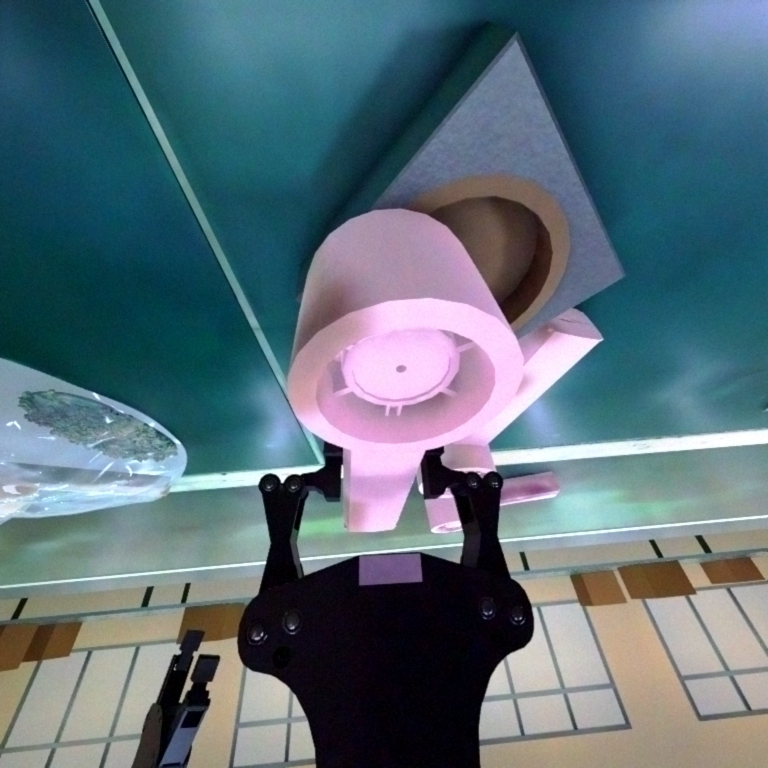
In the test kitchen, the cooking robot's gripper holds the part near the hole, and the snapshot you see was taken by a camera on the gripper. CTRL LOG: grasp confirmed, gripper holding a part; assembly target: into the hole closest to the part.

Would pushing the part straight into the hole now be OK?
No. Tilt the part's tail end 4.8° further from the camera, pivoting on its leading end. Move the part 26.3 mm to the right and 9.2 mm further from the camera. Then guide it straight in.

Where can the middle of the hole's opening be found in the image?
(461, 289)

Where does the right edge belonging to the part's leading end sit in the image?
(471, 270)

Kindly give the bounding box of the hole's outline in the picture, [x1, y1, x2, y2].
[376, 195, 552, 348]

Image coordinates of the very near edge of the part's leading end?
(359, 214)

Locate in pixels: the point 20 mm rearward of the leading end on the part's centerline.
(395, 331)

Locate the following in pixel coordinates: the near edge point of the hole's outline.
(449, 202)

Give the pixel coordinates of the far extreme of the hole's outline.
(468, 344)

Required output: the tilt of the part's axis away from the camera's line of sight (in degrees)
33.1

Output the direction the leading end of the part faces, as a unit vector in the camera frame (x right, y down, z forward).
[-0.08, -0.75, 0.66]

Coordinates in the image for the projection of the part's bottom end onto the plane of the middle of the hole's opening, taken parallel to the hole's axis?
(388, 291)
